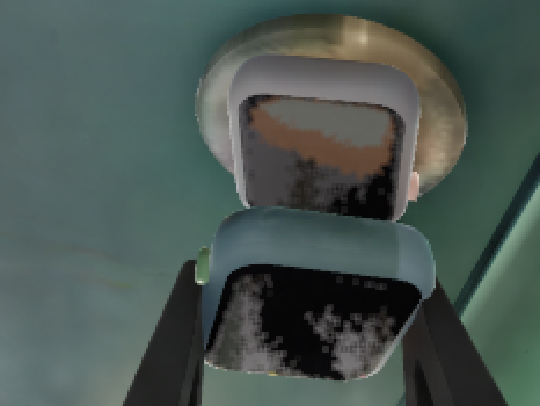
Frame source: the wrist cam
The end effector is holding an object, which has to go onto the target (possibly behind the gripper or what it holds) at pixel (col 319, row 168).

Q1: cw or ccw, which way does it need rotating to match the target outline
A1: ccw
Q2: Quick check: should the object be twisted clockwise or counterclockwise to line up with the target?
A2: counterclockwise
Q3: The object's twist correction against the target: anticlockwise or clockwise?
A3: The twist correction is anticlockwise.
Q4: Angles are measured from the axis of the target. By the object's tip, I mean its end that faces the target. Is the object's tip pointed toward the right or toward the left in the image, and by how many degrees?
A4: Toward the left, 7.6°
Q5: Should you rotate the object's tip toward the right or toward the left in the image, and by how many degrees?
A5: Toward the right, 7.6°
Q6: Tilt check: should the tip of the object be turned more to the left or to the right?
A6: right
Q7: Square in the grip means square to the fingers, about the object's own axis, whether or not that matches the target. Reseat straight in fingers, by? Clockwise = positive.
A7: -9.7°
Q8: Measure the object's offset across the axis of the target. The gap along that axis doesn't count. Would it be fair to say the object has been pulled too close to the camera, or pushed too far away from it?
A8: pushed
